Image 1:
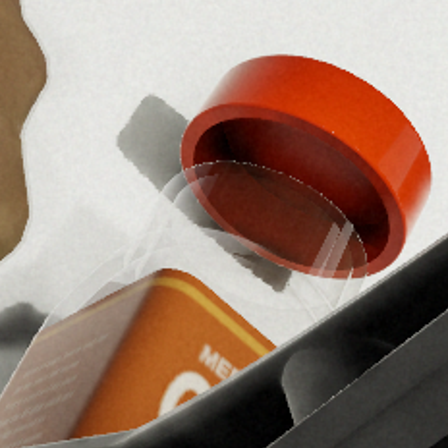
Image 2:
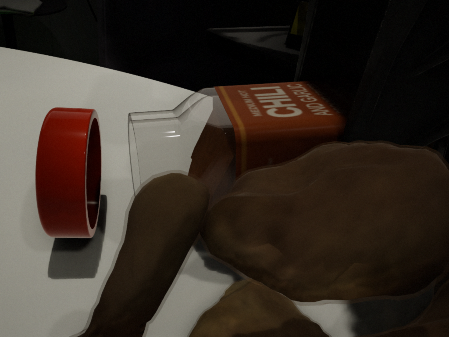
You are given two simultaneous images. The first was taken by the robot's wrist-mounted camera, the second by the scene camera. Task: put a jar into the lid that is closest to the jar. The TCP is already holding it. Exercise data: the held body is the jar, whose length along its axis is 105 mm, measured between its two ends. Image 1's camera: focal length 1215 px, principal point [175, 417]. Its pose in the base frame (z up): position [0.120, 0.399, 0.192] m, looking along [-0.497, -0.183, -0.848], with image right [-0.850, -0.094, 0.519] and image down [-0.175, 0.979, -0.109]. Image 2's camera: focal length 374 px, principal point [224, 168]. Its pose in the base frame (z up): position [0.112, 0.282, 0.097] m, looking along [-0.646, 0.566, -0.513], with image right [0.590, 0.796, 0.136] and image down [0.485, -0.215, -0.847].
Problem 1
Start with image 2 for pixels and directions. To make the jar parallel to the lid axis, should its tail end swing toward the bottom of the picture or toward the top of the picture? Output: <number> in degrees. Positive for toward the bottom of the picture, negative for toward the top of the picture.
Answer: 7

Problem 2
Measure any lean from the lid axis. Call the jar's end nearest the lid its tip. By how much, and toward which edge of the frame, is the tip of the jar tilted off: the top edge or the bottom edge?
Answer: 7° toward the bottom edge

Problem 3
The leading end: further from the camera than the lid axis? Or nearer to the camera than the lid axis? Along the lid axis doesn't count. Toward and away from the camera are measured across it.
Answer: Nearer

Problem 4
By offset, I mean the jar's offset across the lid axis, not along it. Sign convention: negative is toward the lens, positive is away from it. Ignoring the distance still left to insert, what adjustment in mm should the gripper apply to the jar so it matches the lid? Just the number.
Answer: 3.4

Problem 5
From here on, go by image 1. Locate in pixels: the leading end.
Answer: [260, 243]

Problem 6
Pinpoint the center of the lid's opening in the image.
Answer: [289, 197]

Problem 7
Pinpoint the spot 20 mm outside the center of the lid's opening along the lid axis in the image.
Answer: [239, 281]

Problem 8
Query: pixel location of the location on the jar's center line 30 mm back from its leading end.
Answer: [195, 378]

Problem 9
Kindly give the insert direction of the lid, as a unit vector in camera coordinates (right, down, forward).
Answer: [0.47, -0.79, 0.39]

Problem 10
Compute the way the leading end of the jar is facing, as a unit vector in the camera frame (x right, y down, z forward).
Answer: [0.38, -0.79, 0.49]

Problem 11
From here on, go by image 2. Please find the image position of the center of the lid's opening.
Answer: [94, 173]

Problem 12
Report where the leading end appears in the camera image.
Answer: [134, 167]

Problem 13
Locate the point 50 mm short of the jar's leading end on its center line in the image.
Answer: [273, 155]

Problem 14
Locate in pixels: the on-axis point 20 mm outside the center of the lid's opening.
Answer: [152, 174]

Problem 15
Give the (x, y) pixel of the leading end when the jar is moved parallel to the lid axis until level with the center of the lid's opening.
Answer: [93, 166]

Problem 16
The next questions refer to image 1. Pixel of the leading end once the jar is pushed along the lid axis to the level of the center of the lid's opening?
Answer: [295, 185]

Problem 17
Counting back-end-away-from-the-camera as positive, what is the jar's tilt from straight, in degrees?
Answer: -7 degrees
